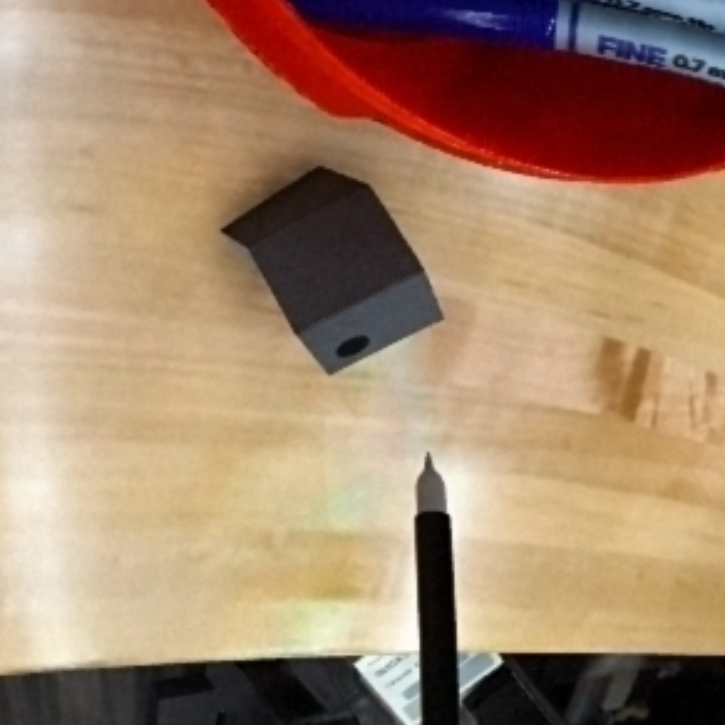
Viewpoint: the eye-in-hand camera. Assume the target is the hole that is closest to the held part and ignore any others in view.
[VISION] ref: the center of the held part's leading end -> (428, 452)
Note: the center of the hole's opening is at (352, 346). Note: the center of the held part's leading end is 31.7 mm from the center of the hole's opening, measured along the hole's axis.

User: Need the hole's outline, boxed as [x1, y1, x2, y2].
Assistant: [335, 335, 369, 357]

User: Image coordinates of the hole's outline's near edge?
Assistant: (348, 339)

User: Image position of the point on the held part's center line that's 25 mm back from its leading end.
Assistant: (434, 564)

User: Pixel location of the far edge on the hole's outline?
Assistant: (356, 353)

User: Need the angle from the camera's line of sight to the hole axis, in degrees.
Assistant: 62

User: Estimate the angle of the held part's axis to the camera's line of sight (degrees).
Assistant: 62

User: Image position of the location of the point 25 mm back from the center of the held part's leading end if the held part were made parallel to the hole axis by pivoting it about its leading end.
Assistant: (481, 559)

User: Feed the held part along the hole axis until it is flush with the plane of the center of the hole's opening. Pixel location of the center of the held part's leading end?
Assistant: (363, 331)

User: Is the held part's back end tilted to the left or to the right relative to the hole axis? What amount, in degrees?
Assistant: 20 degrees left

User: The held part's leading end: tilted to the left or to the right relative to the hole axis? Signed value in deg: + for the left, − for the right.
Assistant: -20

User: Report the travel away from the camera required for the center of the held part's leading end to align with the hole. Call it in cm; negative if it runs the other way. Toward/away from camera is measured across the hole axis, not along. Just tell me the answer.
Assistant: 0.4

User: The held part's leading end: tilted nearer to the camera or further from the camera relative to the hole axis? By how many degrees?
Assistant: 11 degrees further

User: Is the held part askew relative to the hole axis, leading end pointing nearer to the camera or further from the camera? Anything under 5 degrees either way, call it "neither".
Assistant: further

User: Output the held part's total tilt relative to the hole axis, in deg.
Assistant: 23
